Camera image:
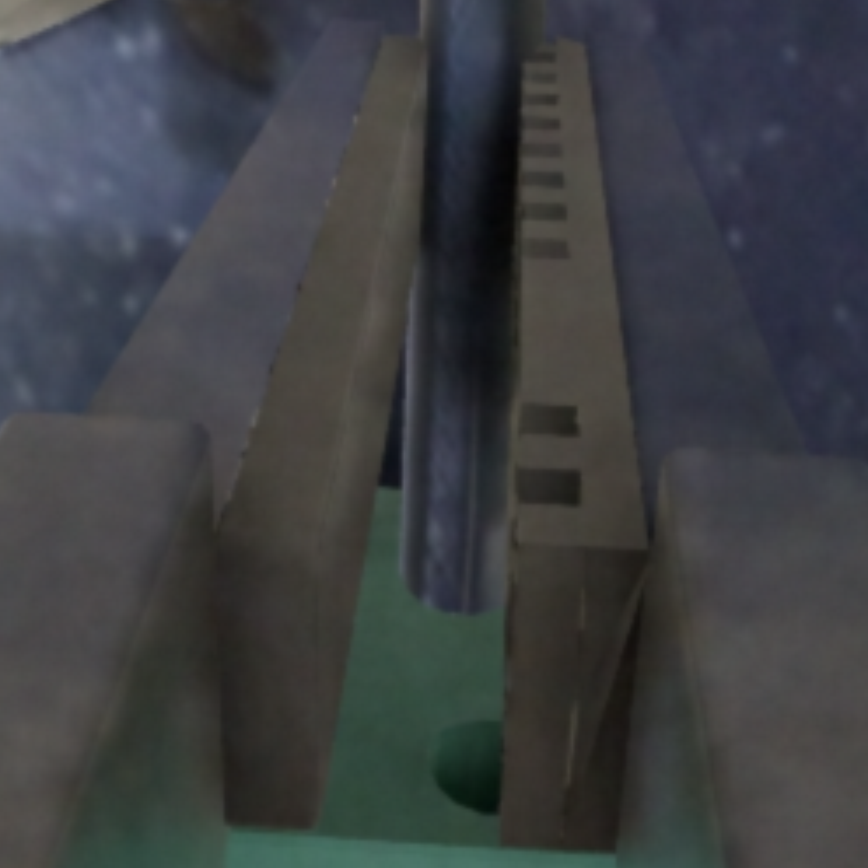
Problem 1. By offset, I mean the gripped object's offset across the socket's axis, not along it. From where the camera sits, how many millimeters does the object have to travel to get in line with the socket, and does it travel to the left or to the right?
2.8 mm, to the right

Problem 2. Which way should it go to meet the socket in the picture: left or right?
Right
